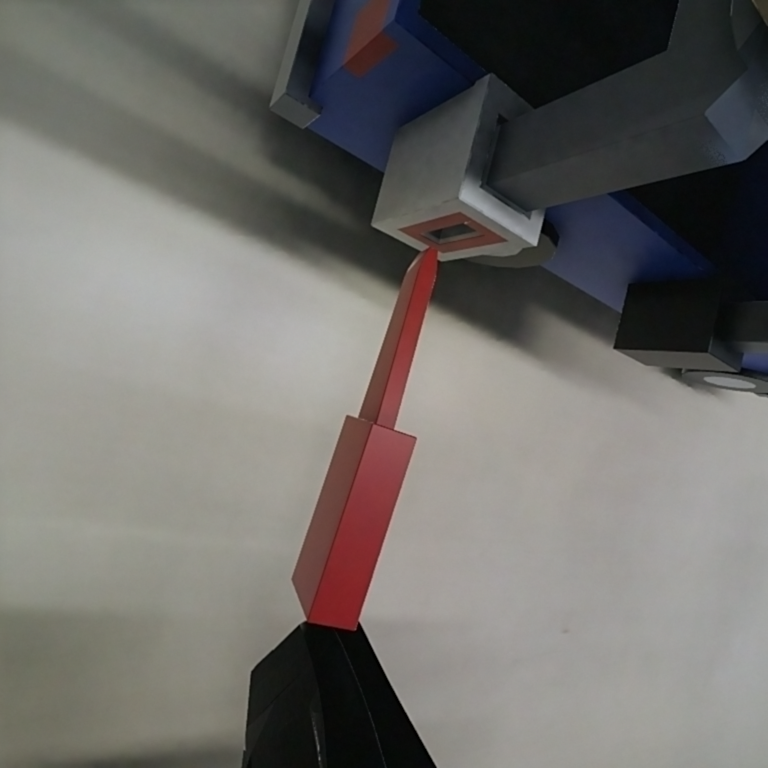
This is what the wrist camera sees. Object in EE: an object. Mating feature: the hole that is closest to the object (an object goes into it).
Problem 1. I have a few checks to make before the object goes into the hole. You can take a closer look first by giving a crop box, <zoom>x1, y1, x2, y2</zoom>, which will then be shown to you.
<zoom>280, 120, 570, 410</zoom>
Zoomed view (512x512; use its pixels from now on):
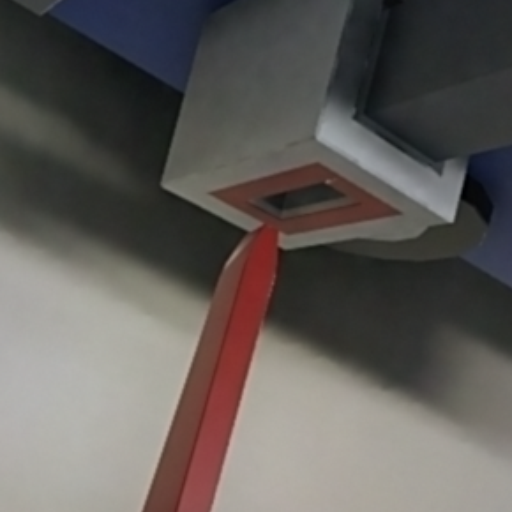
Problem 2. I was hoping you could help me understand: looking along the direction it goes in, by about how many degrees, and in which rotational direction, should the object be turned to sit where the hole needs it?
16° clockwise
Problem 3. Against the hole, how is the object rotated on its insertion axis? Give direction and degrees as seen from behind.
Anticlockwise 16°
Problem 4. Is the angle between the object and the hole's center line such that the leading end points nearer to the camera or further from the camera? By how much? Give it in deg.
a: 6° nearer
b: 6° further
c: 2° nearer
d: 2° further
d
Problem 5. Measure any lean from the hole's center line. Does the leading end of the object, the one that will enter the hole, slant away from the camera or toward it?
away
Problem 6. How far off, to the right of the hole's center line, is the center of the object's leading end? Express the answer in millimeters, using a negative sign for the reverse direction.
-4
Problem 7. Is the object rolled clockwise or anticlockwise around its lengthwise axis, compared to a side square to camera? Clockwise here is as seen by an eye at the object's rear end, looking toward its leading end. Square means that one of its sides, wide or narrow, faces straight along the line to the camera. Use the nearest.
clockwise
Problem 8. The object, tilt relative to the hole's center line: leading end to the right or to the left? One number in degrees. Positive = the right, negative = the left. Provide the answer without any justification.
3
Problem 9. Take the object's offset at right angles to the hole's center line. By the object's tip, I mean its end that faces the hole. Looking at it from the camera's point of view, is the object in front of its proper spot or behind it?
front
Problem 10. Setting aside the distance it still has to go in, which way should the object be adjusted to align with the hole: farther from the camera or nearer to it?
Farther
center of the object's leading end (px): (261, 232)
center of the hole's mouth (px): (301, 201)
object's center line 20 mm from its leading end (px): (208, 393)
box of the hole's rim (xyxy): [251, 184, 355, 216]
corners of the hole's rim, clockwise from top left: (251, 200), (324, 184), (355, 203), (281, 216)
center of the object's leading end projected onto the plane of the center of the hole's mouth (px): (274, 185)
